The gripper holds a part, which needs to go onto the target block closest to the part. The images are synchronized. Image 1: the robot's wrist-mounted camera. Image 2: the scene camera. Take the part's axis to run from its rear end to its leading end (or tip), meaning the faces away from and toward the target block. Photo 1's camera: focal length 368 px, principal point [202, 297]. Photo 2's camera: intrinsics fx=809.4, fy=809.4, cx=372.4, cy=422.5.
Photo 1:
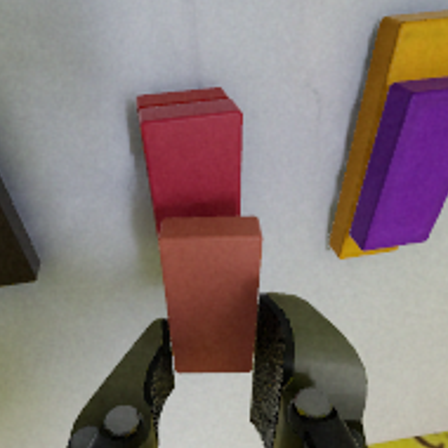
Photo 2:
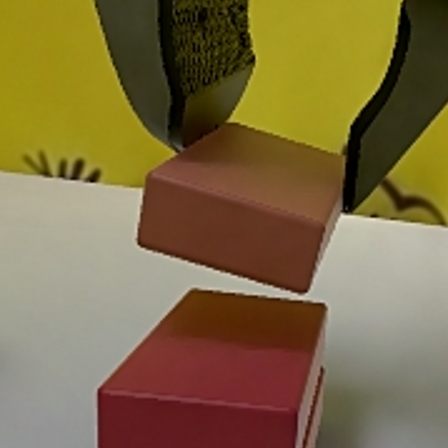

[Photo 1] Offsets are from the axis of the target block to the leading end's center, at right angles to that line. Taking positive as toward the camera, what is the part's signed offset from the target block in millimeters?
-24.0 mm
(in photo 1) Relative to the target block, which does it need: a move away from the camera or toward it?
toward
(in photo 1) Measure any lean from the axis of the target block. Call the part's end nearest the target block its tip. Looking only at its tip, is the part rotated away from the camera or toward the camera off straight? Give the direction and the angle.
Away from the camera, 6.5°
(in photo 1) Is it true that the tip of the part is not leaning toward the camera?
Yes
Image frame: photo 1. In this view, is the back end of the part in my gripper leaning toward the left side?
Yes
